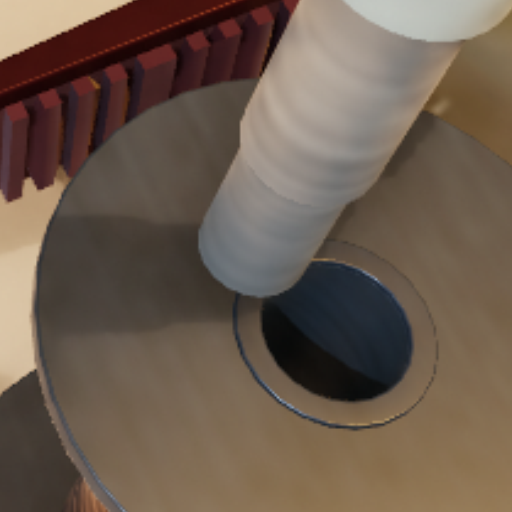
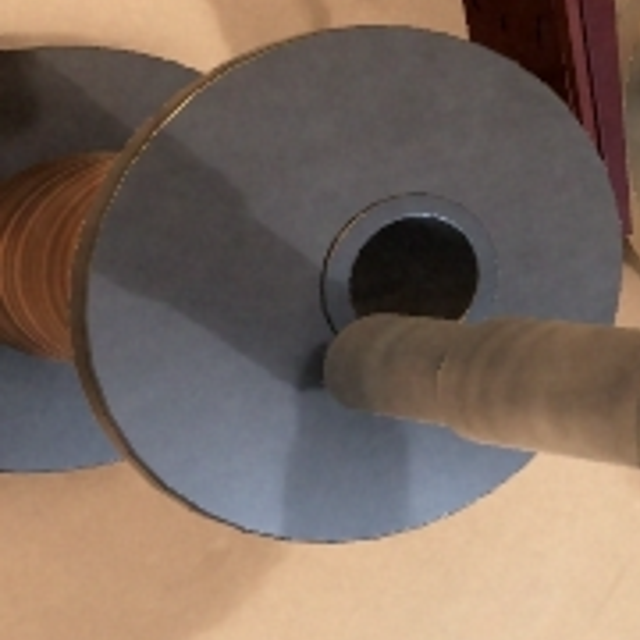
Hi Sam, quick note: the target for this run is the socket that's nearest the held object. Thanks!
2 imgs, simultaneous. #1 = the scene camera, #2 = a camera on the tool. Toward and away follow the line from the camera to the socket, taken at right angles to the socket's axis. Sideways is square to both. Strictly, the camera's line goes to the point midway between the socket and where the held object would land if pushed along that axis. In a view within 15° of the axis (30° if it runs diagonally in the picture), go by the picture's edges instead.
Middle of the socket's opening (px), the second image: (417, 279)
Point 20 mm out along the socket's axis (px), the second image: (548, 288)
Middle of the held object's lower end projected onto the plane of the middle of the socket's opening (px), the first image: (240, 267)
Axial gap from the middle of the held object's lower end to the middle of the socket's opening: 2.9 mm
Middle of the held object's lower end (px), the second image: (371, 361)
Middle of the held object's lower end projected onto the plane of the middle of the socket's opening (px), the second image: (352, 359)
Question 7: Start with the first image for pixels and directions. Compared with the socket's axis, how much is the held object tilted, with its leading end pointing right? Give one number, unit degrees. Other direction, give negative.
1
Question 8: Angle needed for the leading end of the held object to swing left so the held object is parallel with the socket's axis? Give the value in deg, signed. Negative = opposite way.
1
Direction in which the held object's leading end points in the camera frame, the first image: [-0.08, 0.55, 0.83]
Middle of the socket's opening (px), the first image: (336, 329)
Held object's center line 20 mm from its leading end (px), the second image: (505, 379)
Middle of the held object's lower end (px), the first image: (249, 252)
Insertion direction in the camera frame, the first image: [-0.09, 0.54, 0.84]
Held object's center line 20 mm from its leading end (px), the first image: (314, 137)
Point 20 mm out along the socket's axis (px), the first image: (412, 224)
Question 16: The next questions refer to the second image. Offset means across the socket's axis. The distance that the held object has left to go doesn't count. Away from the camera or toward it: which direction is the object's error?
Toward the camera.
